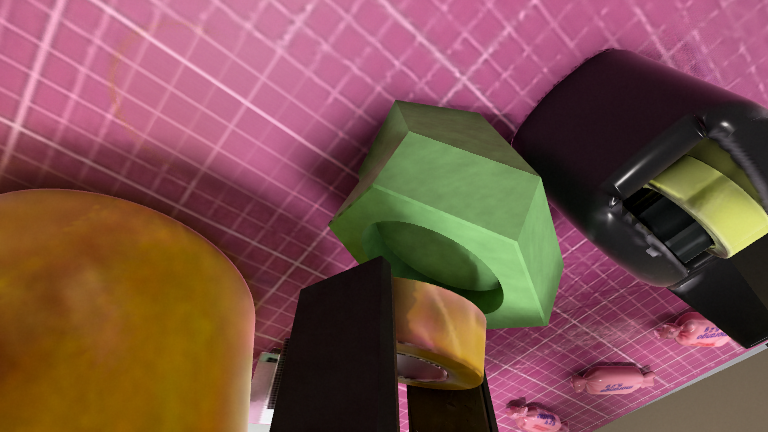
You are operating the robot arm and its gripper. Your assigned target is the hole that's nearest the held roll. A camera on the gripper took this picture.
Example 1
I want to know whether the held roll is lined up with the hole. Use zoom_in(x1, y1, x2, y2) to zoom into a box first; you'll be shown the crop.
zoom_in(270, 150, 520, 400)
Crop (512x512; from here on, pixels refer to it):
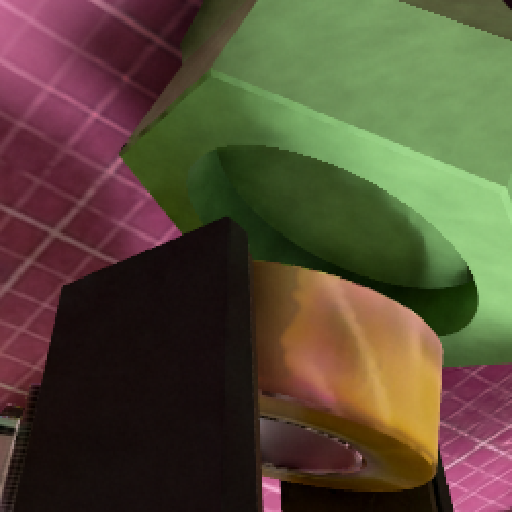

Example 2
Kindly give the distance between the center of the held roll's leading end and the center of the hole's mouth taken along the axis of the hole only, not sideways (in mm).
12.2 mm

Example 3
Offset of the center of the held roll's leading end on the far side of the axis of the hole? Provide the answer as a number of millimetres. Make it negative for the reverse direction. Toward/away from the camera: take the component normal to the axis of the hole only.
4.5

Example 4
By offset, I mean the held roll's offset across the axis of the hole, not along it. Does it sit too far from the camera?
Yes.

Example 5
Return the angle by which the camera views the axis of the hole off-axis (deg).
64°

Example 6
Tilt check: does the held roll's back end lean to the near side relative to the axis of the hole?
yes

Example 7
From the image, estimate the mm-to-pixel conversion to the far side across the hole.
2.9

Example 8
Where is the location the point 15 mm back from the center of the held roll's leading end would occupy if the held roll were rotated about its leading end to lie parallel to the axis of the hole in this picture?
[236, 425]

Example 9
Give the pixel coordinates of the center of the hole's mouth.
[322, 249]

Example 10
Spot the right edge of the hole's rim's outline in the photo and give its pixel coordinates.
[467, 325]

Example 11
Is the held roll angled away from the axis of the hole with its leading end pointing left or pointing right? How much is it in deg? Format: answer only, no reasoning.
left, 15°

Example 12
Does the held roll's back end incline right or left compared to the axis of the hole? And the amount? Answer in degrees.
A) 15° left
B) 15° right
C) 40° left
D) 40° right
B

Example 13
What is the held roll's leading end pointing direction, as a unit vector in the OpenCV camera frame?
[0.21, -0.80, 0.56]

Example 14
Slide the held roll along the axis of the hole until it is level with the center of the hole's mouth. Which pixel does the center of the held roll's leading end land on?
[317, 262]

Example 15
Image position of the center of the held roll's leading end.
[283, 330]

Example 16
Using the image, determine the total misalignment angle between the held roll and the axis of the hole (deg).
16°
